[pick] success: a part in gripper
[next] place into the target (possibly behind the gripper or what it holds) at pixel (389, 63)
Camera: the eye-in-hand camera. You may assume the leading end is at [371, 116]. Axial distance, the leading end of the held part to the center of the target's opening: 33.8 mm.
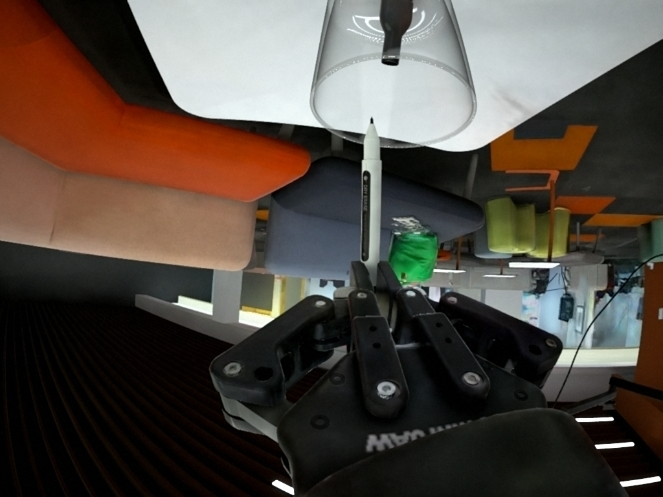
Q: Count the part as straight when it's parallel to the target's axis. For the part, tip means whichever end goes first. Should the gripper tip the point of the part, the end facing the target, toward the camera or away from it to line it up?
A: Toward the camera
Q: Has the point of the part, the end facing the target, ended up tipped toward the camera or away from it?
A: Away from it
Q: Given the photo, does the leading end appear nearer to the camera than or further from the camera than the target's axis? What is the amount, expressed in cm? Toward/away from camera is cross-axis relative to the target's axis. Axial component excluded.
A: Hard to tell from this view: somewhere between 1.40 cm nearer and 0.30 cm nearer. I'd look again from closer, or from another side.
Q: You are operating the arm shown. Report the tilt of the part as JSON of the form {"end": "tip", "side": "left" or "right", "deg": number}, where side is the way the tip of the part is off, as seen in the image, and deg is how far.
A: {"end": "tip", "side": "left", "deg": 8}
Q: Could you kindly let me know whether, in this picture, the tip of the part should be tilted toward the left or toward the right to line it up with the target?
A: The tip should be tilted toward the right.
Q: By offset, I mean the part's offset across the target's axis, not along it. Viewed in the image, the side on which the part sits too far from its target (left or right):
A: Left
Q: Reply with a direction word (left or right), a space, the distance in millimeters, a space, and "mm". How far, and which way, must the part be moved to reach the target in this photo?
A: right 6.4 mm
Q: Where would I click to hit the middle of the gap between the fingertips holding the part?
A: [368, 276]
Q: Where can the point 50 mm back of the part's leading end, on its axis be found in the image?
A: [371, 204]
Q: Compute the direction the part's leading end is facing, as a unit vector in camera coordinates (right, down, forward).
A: [0.01, -0.99, -0.15]
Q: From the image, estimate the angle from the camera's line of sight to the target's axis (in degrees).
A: 76°
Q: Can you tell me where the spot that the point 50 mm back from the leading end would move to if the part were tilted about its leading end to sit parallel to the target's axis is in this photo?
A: [359, 201]
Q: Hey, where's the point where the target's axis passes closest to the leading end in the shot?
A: [382, 118]
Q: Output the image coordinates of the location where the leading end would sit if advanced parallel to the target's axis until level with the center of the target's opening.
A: [378, 59]
